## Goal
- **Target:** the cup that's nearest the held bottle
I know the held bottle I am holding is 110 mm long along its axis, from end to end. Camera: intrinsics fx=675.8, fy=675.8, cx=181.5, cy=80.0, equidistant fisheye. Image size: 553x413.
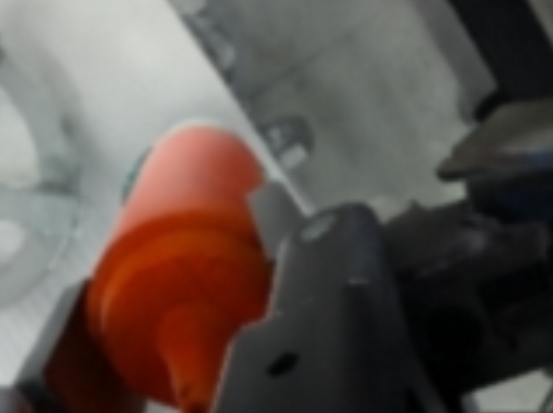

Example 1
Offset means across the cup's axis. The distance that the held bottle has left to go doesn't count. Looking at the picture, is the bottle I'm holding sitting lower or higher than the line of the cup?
higher
